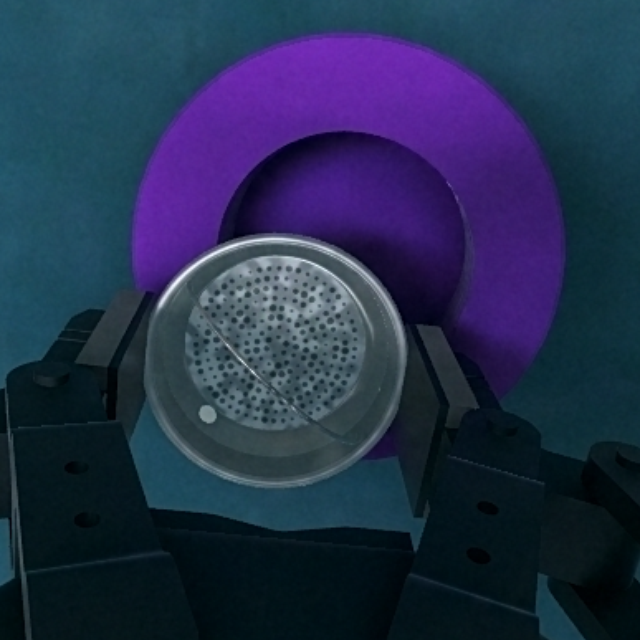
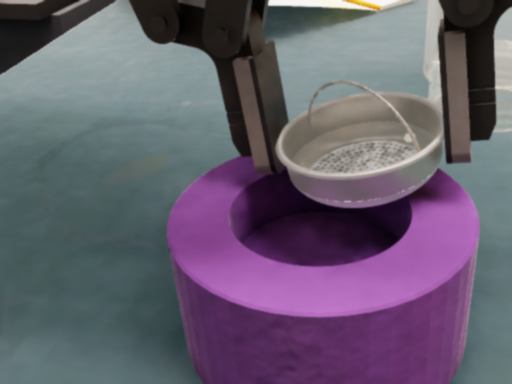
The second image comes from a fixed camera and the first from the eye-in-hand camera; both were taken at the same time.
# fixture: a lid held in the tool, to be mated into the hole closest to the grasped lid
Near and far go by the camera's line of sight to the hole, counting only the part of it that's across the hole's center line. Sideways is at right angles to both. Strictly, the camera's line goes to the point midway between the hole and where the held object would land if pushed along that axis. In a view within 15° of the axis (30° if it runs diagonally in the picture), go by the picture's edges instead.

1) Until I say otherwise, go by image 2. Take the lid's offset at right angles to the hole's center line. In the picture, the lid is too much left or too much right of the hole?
Too much right
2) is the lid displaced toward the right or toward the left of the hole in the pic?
toward the right
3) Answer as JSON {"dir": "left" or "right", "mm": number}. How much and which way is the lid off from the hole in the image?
{"dir": "right", "mm": 14.3}
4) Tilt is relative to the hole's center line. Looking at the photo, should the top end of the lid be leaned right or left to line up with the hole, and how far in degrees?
Right, 9°
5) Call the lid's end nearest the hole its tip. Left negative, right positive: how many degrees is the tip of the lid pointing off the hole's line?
9°
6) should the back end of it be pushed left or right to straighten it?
right
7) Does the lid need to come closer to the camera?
Yes.
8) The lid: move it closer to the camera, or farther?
Closer
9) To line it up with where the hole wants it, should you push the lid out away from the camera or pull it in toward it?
Pull in
